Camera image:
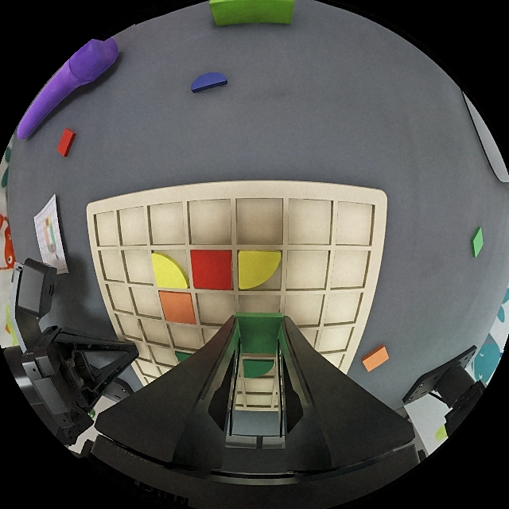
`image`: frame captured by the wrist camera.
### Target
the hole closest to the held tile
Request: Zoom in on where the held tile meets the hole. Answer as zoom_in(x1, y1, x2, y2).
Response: zoom_in(220, 260, 320, 360)
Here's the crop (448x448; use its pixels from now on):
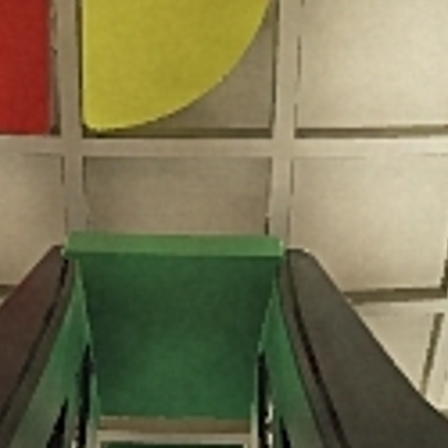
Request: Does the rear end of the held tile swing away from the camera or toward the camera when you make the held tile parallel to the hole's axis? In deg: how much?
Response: Away, 4°
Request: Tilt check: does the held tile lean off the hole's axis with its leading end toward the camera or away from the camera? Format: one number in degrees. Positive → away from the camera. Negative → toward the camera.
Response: 4
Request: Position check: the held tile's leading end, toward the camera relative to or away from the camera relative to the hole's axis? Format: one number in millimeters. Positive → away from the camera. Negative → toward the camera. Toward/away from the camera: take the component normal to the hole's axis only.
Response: -2.4
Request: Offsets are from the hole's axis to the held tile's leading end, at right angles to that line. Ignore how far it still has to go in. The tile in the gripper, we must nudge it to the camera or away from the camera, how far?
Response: Away from the camera, 2.4 mm.
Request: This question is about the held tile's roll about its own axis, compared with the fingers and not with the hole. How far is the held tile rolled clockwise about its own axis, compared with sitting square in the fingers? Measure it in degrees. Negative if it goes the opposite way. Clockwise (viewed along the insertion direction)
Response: 1
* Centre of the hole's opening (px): (177,235)
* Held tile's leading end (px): (172,319)
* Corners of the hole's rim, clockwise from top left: (83,156), (271,158), (262,305), (91,302)
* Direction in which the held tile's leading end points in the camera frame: [0.04, -0.20, 0.98]
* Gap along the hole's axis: 23.0 mm
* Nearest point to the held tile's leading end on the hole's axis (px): (172,334)
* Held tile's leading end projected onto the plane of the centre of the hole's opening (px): (176,222)
